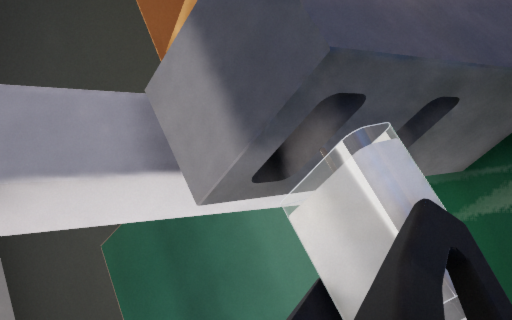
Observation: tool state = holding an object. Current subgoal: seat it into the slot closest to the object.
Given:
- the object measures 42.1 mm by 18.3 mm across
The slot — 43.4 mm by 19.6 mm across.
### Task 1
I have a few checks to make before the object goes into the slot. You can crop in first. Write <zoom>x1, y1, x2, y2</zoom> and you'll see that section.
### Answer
<zoom>200, 20, 480, 300</zoom>
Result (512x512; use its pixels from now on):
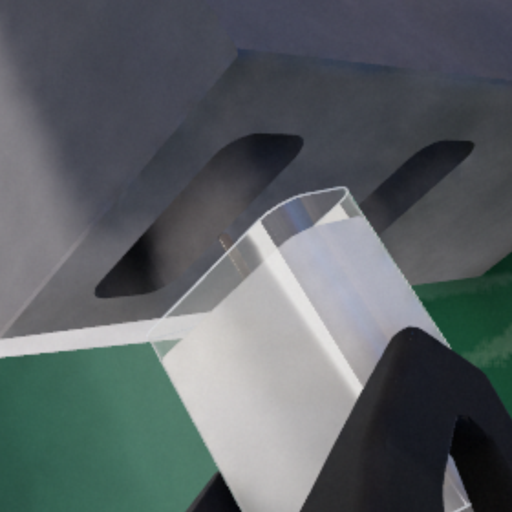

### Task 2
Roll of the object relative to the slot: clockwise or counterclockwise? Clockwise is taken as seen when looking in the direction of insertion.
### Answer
counterclockwise

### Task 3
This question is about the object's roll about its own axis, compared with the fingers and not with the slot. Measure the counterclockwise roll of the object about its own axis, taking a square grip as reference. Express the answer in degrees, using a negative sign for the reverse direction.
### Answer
+7

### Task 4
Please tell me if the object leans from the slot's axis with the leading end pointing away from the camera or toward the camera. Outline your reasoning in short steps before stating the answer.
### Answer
If it were straight, the object would be seen about 68° from end-on
It's seen about 72° from end-on
Its rear end leans 72 - 68 = 4° away from the camera, so its leading end points toward the camera
Answer: toward

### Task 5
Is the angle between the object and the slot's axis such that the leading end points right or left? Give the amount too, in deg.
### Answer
0°

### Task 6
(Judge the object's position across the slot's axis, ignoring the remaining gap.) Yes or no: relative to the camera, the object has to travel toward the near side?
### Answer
No

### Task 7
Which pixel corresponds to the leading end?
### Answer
(222, 235)

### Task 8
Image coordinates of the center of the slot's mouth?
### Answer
(195, 221)

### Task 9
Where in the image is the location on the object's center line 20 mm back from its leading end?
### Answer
(285, 342)

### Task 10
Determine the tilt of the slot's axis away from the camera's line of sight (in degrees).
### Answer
67

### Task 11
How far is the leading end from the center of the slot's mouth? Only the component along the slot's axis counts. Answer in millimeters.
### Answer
5.0 mm

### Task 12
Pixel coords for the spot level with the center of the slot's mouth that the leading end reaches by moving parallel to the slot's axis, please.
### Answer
(208, 210)

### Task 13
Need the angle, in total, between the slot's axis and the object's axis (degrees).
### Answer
4
